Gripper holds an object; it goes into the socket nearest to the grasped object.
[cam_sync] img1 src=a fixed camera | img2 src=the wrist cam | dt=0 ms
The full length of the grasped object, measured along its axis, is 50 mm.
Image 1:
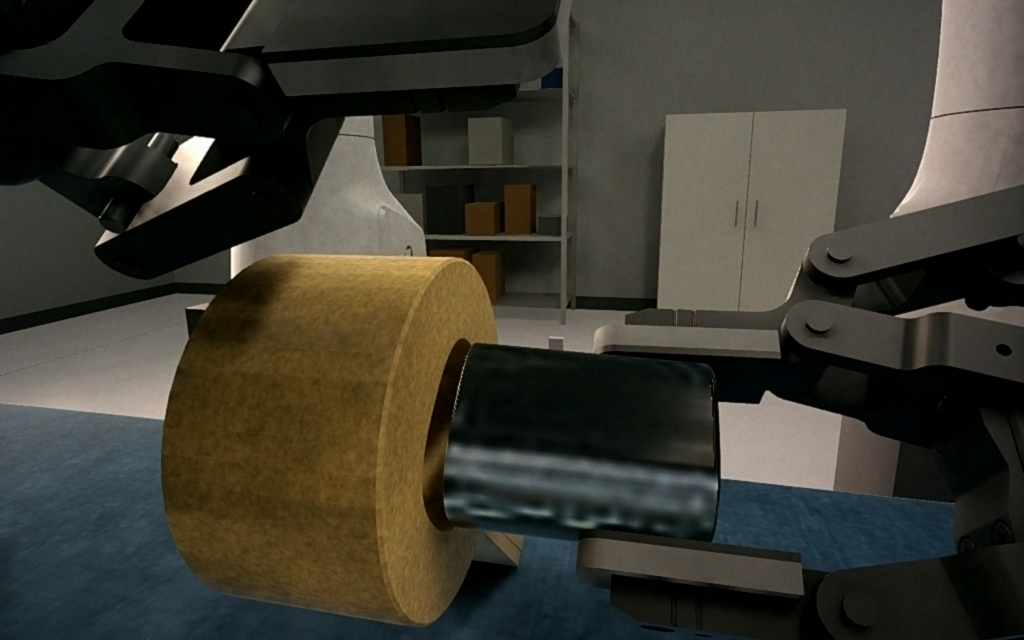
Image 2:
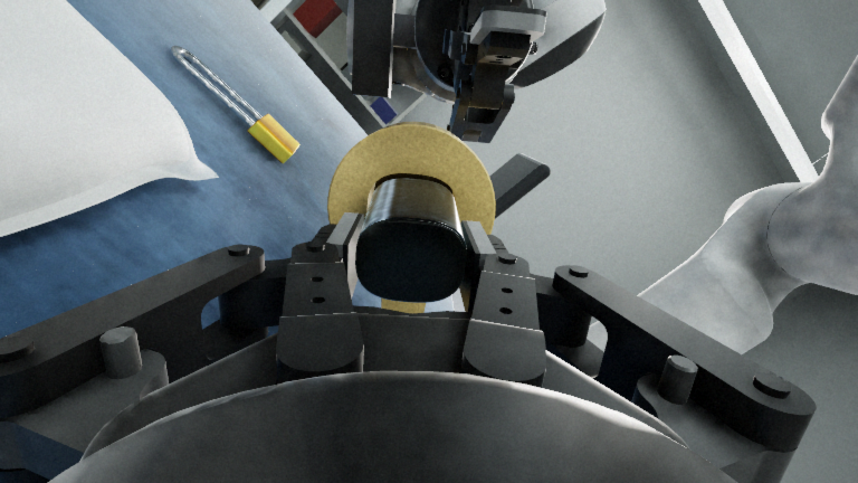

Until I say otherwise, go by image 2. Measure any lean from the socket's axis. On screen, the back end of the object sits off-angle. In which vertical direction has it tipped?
Down

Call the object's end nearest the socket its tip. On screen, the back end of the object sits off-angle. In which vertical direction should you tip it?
Up

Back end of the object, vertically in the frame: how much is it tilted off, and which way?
6°, down
